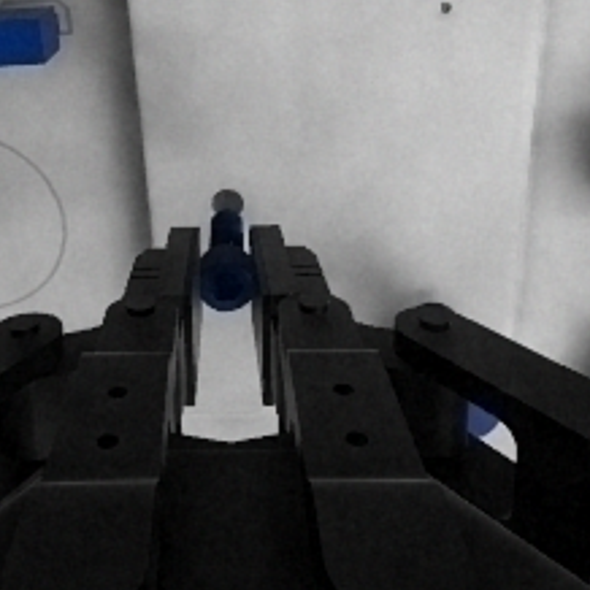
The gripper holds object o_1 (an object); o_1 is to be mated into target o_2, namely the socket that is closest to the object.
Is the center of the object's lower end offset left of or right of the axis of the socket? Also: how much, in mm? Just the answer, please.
0.0 mm
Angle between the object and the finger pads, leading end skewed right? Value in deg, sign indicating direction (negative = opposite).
2
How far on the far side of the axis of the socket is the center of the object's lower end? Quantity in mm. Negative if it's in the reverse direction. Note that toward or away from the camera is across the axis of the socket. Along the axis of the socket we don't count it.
-4.3
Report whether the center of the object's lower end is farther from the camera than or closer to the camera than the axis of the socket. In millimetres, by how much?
Closer, 4.3 mm
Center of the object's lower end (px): [226, 222]
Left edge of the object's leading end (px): [210, 222]
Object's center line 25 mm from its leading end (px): [225, 280]
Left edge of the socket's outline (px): [211, 203]
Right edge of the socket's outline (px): [243, 204]
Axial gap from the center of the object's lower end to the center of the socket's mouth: 19.2 mm
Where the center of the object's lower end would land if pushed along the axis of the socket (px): [227, 190]
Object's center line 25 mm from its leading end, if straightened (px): [225, 277]
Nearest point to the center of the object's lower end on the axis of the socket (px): [226, 237]
